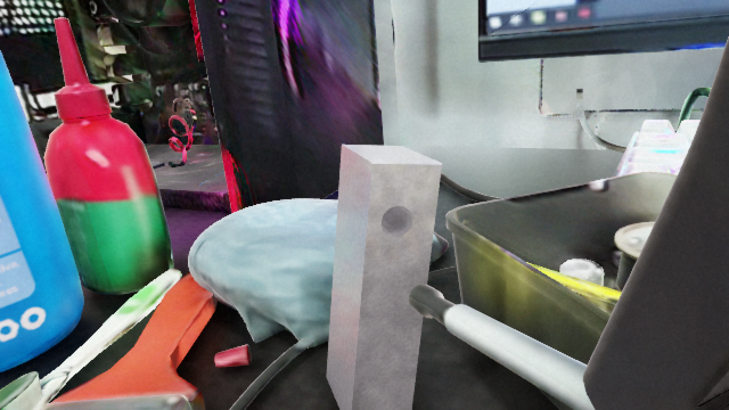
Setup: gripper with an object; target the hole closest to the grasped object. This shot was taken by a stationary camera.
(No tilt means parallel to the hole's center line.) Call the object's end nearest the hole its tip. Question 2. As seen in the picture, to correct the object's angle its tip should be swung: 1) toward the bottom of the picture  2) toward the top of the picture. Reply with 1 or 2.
2

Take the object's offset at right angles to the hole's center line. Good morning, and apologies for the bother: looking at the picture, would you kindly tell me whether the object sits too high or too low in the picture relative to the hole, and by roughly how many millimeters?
Too low, by 8.1 mm

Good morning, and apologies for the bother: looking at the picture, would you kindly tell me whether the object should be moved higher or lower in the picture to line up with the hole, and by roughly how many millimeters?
Higher, by 8.1 mm

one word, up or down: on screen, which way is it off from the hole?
down

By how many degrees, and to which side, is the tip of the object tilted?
5° to the left

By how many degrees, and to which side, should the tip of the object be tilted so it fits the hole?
5° to the right

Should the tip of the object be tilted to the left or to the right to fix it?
The tip should be tilted to the right.

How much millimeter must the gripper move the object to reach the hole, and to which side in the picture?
4.8 mm to the right

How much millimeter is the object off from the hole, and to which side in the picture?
4.8 mm to the left

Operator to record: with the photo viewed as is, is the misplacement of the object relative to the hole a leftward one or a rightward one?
Leftward
